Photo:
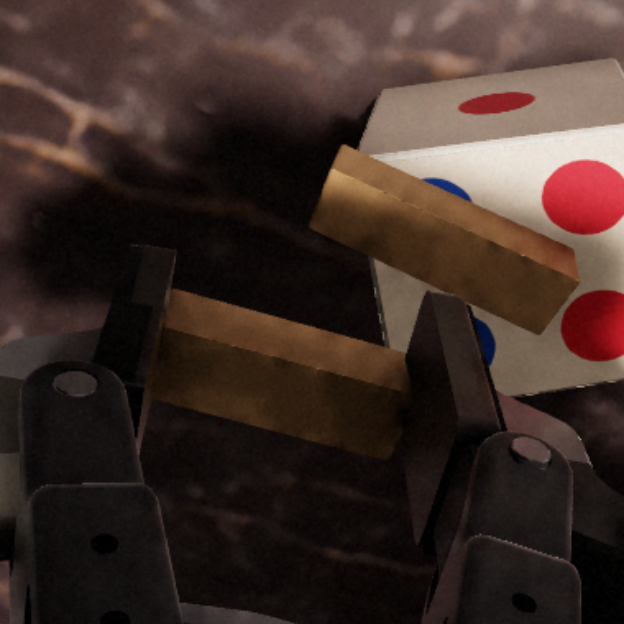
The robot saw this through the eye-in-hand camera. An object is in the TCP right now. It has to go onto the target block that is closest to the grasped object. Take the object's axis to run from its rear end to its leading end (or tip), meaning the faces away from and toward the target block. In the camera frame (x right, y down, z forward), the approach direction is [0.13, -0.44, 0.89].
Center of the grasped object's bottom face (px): (281, 353)
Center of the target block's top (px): (442, 255)
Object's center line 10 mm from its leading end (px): (281, 381)
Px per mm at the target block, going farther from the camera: 5.4
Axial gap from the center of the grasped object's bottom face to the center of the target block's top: 15.9 mm
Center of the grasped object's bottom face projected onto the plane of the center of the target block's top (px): (297, 311)

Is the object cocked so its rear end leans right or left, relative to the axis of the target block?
Right

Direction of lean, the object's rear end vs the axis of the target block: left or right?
Right

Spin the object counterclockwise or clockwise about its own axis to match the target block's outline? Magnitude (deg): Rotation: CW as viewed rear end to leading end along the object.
4° clockwise

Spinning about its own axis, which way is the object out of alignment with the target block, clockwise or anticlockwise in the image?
It's out anticlockwise.

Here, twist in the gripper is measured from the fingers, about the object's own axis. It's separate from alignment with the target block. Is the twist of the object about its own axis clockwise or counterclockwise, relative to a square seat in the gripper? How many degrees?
7° clockwise

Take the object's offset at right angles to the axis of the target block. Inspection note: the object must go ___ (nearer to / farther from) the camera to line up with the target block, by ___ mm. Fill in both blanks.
Nearer to, 17.6 mm

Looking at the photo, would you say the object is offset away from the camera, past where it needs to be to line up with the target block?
Yes

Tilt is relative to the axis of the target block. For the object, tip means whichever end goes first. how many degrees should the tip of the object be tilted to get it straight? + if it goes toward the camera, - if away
+4°

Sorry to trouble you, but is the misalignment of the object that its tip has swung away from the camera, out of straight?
Yes
